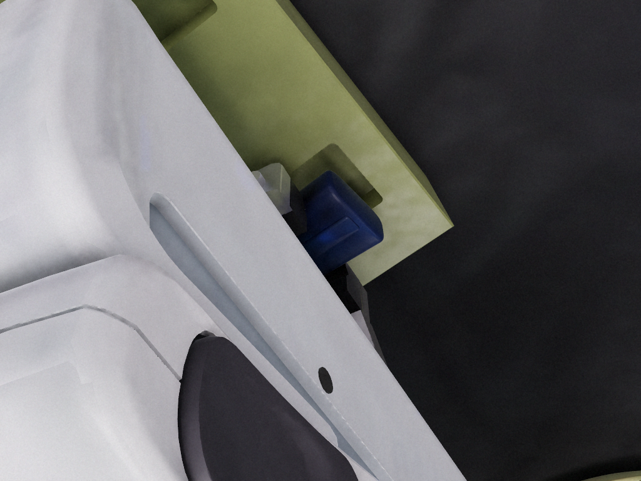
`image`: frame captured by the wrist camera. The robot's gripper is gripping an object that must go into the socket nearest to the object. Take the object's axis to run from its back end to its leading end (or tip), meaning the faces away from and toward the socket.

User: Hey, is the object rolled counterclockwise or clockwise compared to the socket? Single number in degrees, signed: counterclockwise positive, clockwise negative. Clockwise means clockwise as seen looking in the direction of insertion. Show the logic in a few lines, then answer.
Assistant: Across its leading end, its midline runs from (282, 200) to (333, 247)
Matched to the socket, that would run from (285, 198) to (330, 249)
So it's rolled about 6° counterclockwise
Answer: 6
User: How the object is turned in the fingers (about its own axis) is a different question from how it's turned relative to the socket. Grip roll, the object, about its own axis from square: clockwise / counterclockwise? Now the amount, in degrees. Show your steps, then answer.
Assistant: Across its leading end, its midline runs from (282, 200) to (333, 247)
Square in the fingers, that would run from (289, 196) to (326, 251)
So it's rolled about 13° counterclockwise
Answer: 13 deg counterclockwise
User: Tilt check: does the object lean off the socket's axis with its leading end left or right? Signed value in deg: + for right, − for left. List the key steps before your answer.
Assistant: Leading end at (308, 224)
10 mm back along its center line: (307, 244)
If it were straight, that would be at (315, 245)
The difference has a component of 7.5 px left
At about 3.42 px/mm, that's 7.5 / 3.42 = 2.2 mm
Its back end leans asin(2.2 / 10) = 13° that way, so its leading end points right
Answer: 13
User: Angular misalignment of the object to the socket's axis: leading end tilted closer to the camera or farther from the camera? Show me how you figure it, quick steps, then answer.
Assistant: Leading end at (308, 224)
10 mm back along its center line: (307, 244)
If it were straight, that would be at (315, 245)
The difference has a component of 2.2 px closer to the camera
At about 2.61 px/mm, that's 2.2 / 2.61 = 0.8 mm
Its back end leans asin(0.8 / 10) = 5° that way, so its leading end points farther from the camera
Answer: Farther
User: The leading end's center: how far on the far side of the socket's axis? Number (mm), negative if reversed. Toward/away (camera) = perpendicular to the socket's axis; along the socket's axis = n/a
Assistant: 0.1
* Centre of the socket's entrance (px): (305, 210)
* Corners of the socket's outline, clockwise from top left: (223, 221), (333, 140), (384, 200), (279, 272)
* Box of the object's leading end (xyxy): [243, 169, 377, 275]
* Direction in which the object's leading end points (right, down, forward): [0.03, -0.60, 0.80]
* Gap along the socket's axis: 6.9 mm
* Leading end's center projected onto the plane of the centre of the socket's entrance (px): (304, 211)
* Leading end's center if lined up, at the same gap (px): (309, 224)
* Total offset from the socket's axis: 0.3 mm
